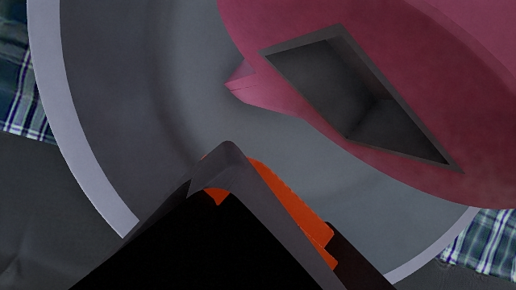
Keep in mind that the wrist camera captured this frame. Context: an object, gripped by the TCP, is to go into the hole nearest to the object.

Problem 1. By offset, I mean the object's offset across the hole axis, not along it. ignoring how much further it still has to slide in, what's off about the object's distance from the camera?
it's too far
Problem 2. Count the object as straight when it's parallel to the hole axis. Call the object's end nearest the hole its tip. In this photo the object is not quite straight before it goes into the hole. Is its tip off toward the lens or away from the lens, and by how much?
Away from the lens, 6.8°
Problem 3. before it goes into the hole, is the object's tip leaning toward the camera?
no
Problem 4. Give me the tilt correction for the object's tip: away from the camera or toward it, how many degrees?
Toward the camera, 6.8°
